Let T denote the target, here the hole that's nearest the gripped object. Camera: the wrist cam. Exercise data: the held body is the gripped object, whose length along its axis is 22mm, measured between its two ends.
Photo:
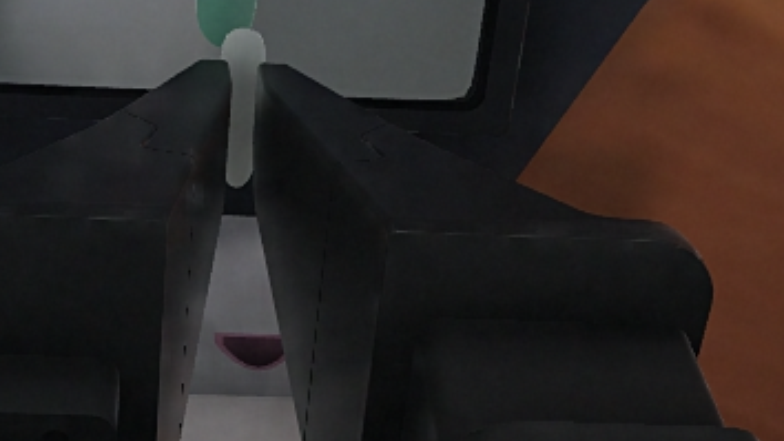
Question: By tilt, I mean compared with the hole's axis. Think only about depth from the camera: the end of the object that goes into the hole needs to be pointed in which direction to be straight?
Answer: Away from the camera
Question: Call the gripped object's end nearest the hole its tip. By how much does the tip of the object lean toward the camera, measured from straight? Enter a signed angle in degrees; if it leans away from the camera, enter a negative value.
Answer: 16°
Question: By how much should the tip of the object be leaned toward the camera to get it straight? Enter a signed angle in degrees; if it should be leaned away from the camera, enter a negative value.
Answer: -16°
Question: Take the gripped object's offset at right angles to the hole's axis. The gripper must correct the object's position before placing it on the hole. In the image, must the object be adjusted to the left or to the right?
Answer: To the right
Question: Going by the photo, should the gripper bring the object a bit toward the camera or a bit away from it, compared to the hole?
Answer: A bit away from the camera, 4.8 mm.
